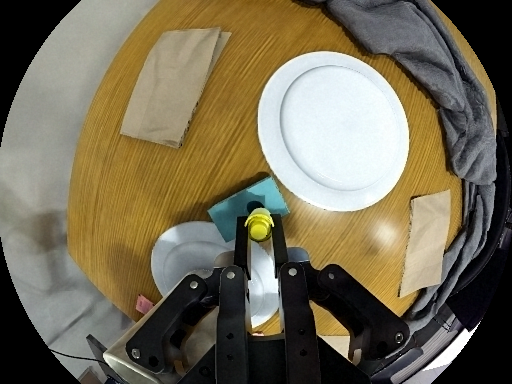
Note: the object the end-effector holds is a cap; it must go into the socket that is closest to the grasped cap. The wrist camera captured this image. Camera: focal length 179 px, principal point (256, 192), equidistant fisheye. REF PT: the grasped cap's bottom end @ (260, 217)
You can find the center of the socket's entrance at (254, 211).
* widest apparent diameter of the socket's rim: 21 px
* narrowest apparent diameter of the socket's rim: 20 px
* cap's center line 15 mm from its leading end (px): (259, 225)
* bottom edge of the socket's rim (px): (254, 221)
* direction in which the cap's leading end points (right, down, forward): [0.07, -0.16, 0.98]
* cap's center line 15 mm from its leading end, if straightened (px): (259, 224)
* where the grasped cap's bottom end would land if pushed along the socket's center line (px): (262, 208)
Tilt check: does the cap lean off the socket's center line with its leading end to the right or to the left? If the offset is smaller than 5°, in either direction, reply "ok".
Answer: ok
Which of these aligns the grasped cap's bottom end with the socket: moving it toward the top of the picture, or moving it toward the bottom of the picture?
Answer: down
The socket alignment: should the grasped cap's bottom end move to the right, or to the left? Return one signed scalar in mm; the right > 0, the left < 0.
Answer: -7.0
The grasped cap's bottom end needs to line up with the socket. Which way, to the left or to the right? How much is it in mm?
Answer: 7.0 mm left
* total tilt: 1°
